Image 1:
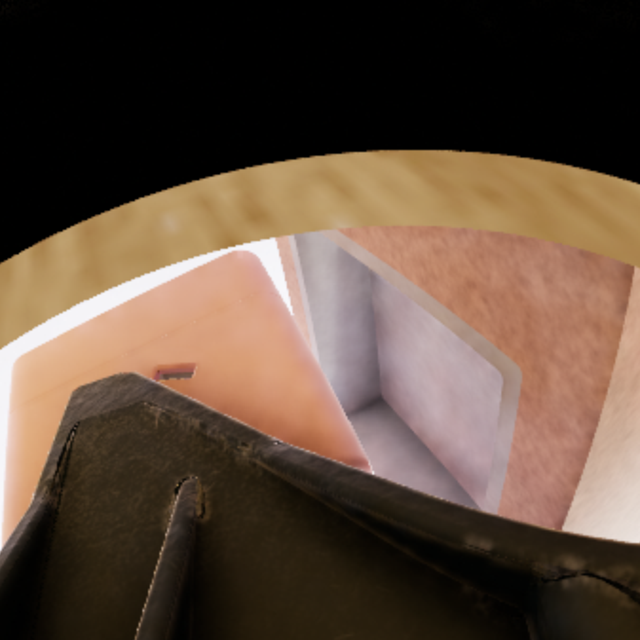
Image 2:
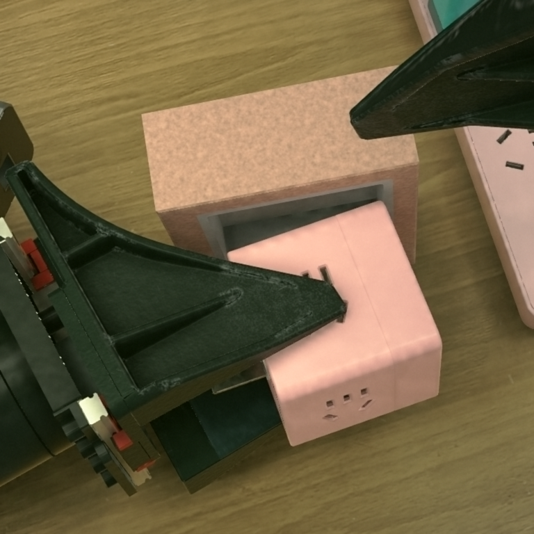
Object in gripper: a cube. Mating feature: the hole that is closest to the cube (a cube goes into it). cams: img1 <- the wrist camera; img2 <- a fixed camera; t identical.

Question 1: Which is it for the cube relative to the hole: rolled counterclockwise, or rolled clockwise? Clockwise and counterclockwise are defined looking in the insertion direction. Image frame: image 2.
Clockwise
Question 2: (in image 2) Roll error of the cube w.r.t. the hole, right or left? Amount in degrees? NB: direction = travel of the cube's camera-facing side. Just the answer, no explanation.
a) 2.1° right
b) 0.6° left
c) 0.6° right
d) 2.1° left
a
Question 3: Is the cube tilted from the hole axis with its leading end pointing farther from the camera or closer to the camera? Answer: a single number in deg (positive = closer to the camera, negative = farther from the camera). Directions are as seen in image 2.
-7.6
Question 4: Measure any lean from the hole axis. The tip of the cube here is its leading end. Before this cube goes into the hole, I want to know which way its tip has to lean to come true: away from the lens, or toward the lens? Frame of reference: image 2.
Toward the lens
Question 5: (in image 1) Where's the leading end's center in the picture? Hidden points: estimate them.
(337, 428)
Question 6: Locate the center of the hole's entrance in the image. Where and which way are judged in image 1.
(386, 407)
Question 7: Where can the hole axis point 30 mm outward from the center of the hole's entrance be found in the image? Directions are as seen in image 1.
(255, 472)
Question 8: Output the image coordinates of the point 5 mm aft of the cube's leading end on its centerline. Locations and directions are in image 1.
(314, 438)
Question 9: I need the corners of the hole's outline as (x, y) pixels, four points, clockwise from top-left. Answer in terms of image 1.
(288, 211), (503, 375), (463, 599), (330, 422)
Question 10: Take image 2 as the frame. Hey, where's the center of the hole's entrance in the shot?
(301, 228)
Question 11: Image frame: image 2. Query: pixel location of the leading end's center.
(308, 256)
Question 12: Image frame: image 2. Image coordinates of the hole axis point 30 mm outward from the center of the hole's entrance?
(315, 304)
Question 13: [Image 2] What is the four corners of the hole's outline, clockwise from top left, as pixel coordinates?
(206, 216), (383, 183), (385, 238), (229, 267)
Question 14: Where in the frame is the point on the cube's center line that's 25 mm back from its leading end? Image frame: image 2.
(331, 314)
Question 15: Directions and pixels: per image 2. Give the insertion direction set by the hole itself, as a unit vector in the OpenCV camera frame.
[-0.16, -0.94, 0.29]
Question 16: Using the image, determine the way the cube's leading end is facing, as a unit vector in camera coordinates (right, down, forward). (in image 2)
[-0.32, -0.85, 0.41]
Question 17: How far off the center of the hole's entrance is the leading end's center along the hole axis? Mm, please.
11.3 mm
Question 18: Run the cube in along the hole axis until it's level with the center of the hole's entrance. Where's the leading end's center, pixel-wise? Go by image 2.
(303, 227)
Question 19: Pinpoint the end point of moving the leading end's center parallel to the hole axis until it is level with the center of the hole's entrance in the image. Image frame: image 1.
(384, 405)
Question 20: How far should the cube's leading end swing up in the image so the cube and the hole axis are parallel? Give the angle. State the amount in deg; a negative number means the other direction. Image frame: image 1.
2.8
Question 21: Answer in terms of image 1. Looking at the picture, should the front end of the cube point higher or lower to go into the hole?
higher
